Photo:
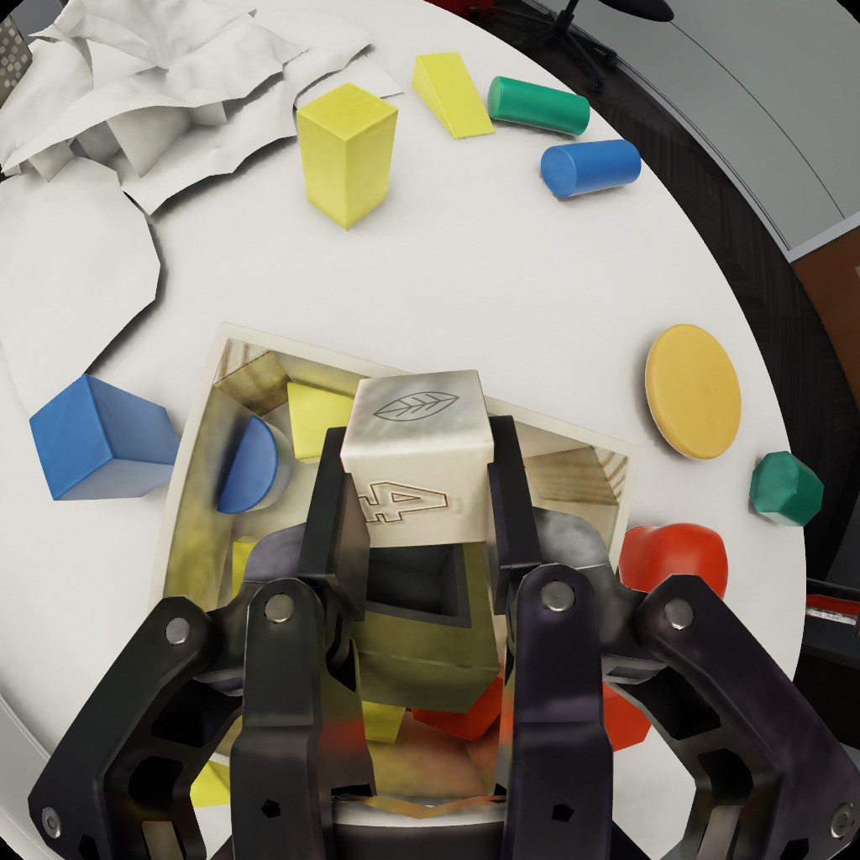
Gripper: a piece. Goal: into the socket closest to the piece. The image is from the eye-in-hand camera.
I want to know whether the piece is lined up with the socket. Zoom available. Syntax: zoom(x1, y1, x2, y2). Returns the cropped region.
zoom(250, 270, 630, 650)
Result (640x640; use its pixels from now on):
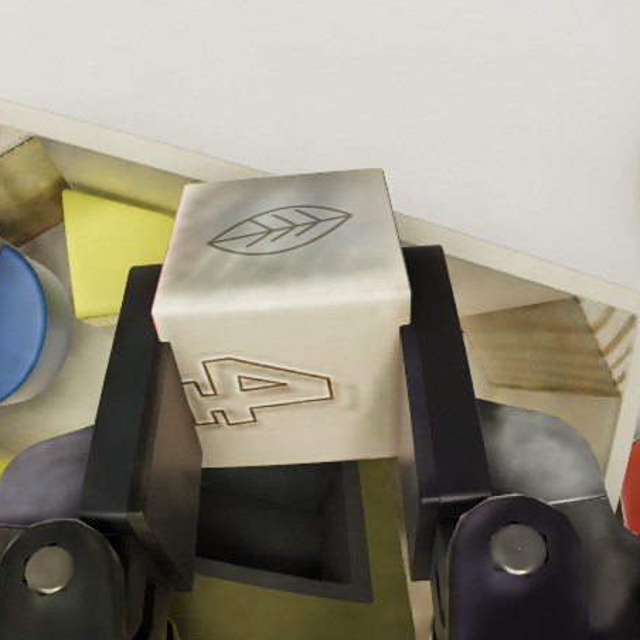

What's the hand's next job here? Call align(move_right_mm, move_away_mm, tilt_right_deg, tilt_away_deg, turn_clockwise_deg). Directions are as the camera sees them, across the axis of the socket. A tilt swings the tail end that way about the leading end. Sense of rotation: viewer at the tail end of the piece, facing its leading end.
align(-0.4, 1.5, 18, 15, 1)

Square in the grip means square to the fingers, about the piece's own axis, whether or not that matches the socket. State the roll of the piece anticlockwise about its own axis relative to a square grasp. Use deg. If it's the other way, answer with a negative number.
1

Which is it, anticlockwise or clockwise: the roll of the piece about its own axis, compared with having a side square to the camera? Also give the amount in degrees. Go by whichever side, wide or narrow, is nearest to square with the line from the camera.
4° clockwise
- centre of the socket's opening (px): (258, 498)
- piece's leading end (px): (300, 390)
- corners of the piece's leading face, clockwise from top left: (213, 334), (385, 321), (407, 458), (197, 471)
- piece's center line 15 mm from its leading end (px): (290, 316)
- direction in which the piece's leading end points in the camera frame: [0.09, 0.81, 0.58]
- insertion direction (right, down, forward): [-0.28, 0.87, 0.40]
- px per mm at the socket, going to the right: 5.7
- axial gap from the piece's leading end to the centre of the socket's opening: 25.6 mm
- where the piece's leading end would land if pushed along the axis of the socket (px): (259, 504)
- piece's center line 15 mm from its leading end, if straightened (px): (329, 308)
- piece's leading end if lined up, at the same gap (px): (299, 384)
